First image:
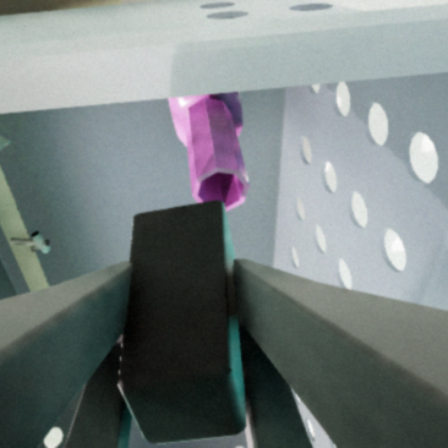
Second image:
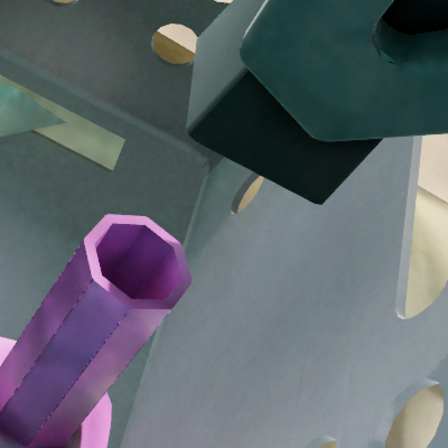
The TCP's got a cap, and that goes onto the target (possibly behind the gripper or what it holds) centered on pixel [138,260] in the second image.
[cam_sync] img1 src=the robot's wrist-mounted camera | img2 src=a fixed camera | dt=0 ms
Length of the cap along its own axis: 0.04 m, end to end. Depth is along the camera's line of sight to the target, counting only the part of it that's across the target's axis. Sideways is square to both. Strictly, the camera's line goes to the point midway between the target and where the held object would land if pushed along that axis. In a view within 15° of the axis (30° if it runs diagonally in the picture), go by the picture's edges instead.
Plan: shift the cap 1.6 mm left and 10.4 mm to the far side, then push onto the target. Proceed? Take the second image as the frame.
No. That move goes the wrong way. Swing the cap's back end 6° left and 4° to the near side, pivoting on its leading end. Move the cap 1.6 mm left and 10.4 mm to the near side. Then slide it straight on.
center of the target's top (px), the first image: (220,190)
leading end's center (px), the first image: (186,243)
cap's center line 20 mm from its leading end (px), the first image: (185,311)
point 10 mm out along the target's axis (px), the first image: (225,216)
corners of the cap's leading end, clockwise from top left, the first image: (131,214), (223,198), (237,269), (154,282)
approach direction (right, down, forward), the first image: [-0.05, -0.64, 0.77]
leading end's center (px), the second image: (259,117)
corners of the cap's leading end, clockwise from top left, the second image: (197,31), (323,101), (324,209), (185,136)
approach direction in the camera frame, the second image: [-0.43, 0.65, 0.63]
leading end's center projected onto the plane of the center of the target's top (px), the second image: (182,221)
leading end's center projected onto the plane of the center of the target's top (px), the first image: (182,182)
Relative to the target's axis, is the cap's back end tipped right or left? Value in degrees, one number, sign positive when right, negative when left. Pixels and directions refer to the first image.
-3
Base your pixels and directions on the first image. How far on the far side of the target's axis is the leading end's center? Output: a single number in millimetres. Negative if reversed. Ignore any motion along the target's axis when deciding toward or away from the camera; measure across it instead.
-4.4
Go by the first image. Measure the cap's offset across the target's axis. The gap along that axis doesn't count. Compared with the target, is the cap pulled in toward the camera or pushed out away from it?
Pulled in
